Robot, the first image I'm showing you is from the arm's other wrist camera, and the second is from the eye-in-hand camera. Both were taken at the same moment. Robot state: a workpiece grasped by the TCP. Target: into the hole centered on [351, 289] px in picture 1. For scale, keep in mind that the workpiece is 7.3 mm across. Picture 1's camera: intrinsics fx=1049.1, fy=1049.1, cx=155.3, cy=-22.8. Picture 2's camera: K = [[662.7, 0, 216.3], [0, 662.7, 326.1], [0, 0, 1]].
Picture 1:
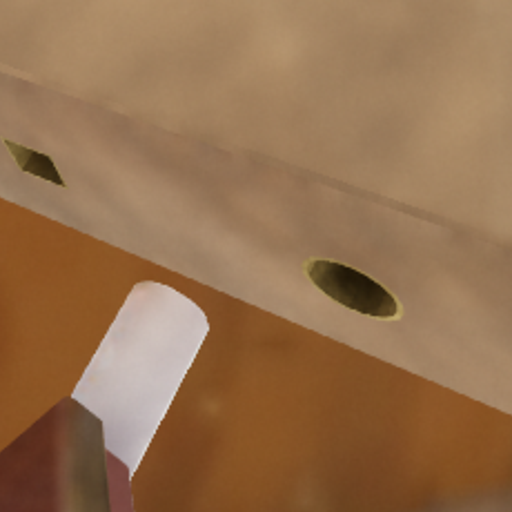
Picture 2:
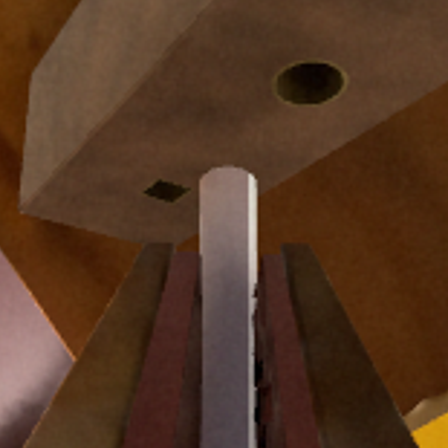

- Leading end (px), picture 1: (173, 302)
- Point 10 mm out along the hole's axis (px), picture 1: (303, 395)
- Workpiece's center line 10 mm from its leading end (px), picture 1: (114, 409)
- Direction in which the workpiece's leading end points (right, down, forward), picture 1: [0.49, -0.71, 0.51]
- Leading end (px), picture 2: (228, 178)
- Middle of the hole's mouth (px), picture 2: (309, 84)
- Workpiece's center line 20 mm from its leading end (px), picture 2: (226, 324)
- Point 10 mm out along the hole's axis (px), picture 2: (311, 157)
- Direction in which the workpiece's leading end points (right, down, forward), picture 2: [0.01, -0.96, 0.27]
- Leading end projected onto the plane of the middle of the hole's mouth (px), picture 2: (228, 122)
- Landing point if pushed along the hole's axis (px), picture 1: (218, 221)

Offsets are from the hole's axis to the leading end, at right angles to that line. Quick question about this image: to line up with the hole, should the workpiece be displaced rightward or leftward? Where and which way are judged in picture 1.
It should be displaced rightward.

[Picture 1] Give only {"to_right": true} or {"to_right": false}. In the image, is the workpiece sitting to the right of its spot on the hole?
{"to_right": false}
